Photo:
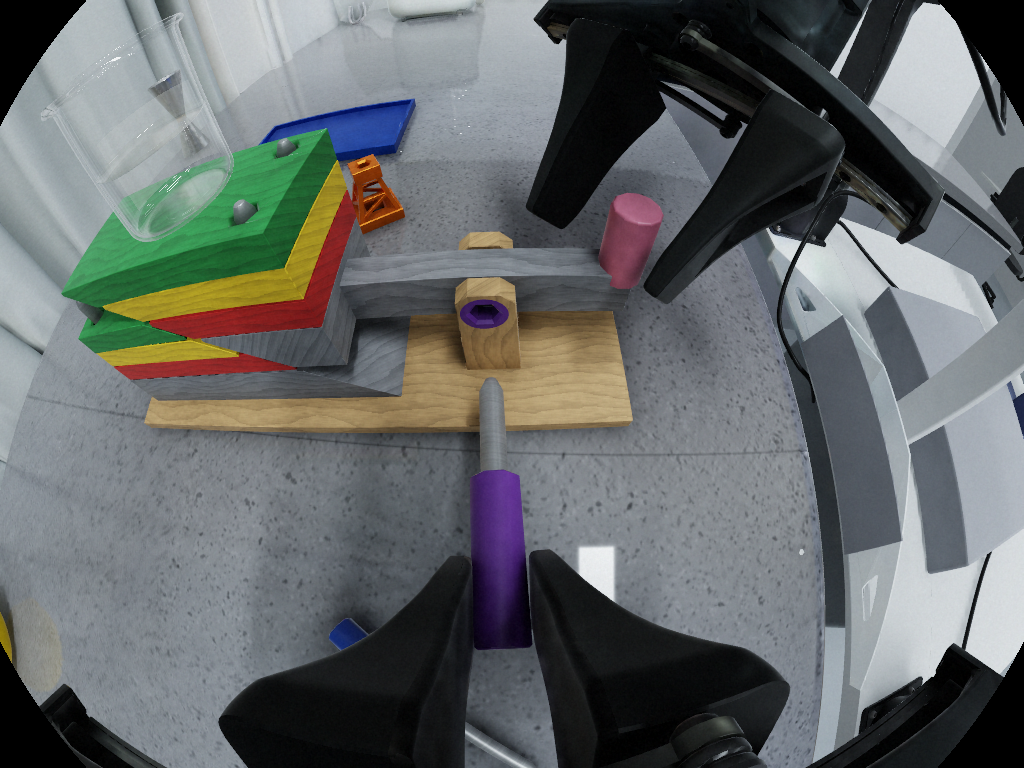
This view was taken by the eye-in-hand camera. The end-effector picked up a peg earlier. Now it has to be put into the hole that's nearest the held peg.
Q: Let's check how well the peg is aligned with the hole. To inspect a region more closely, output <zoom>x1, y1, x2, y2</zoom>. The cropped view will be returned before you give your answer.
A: <zoom>390, 230, 640, 480</zoom>
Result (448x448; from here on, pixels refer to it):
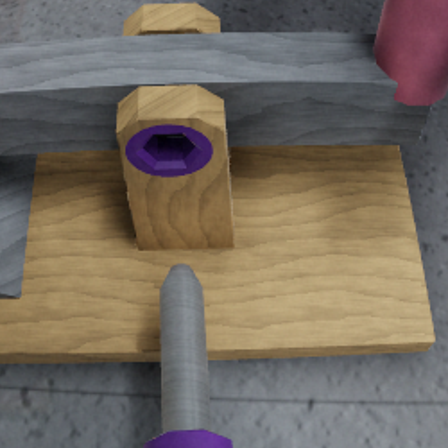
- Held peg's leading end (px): [180, 269]
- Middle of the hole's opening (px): [169, 151]
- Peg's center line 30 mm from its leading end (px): [186, 412]
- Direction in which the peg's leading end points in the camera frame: [-0.06, -0.79, 0.61]
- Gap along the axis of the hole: 21.7 mm
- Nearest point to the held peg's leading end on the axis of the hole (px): [168, 248]
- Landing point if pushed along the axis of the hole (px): [180, 174]

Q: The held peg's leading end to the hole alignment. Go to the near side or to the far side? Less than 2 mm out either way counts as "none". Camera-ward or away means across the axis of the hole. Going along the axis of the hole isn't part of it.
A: Near side

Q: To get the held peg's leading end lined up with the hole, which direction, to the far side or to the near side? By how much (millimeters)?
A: Near side, 8.1 mm

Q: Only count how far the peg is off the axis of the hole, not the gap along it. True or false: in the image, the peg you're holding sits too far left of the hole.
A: False

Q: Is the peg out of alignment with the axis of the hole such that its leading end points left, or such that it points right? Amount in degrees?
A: Left, 1°

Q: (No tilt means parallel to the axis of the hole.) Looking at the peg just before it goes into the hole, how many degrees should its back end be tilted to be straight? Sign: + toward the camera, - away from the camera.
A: -11°

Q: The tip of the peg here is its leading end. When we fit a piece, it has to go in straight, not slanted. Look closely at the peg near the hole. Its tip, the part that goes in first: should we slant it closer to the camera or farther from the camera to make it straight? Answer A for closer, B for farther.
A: A
